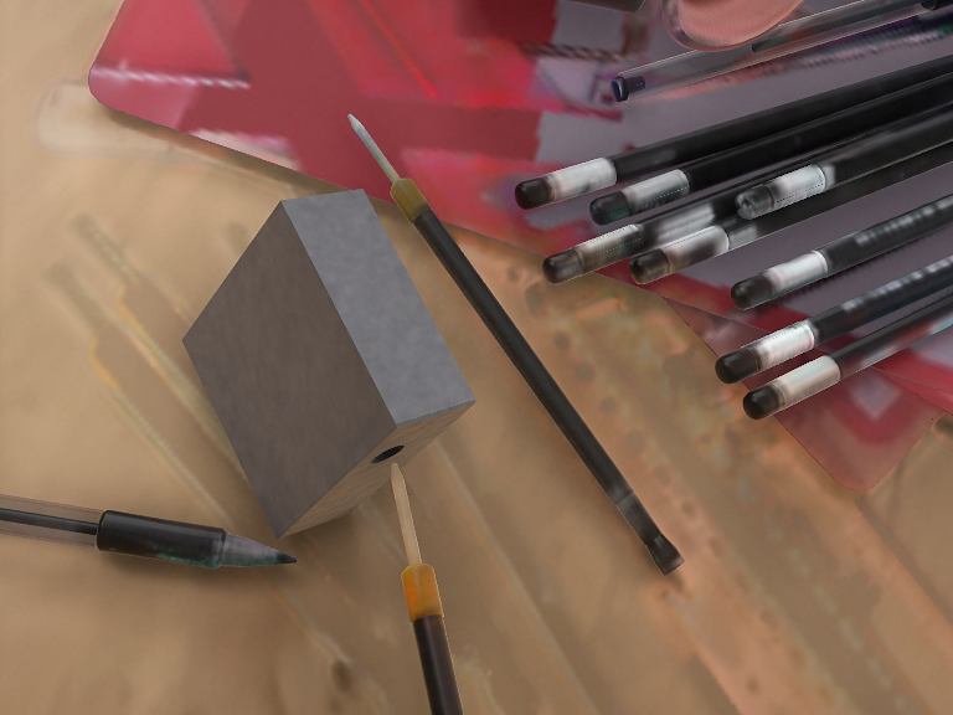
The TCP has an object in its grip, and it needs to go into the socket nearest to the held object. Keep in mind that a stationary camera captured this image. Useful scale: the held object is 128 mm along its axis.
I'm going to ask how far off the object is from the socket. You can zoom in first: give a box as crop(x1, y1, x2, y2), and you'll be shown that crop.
crop(320, 360, 520, 560)
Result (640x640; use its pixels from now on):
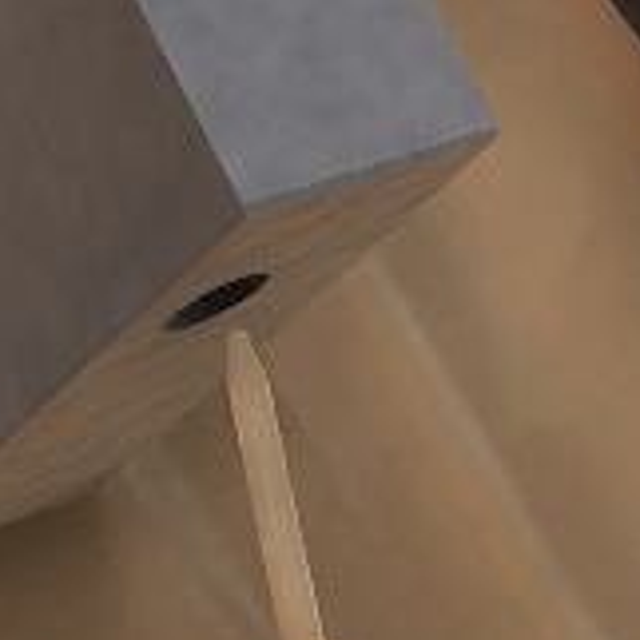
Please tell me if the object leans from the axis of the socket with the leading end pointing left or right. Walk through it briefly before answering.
Leading end at x=236, y=332
10 mm back along its center line: x=270, y=492
If it were straight, that would be at x=313, y=482
The difference has a component of 42.5 px left
At about 17.38 px/mm, that's 42.5 / 17.38 = 2.4 mm
Its back end leans asin(2.4 / 10) = 14° that way, so its leading end points right
So: Right
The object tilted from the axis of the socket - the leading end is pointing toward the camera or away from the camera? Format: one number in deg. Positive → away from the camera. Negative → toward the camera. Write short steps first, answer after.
If it were straight, the object would be seen about 79° from end-on
It's seen about 70° from end-on
Its back end leans 79 - 70 = 9° toward the camera, so its leading end points away from the camera
So: 9
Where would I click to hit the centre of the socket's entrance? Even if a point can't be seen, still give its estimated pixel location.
x=216, y=302
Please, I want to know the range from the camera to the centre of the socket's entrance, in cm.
23.5 cm
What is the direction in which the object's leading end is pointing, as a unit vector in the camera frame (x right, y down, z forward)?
[-0.22, -0.89, 0.40]
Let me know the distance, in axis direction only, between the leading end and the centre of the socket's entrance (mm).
2.2 mm
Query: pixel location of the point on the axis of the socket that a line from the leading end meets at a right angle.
x=233, y=335
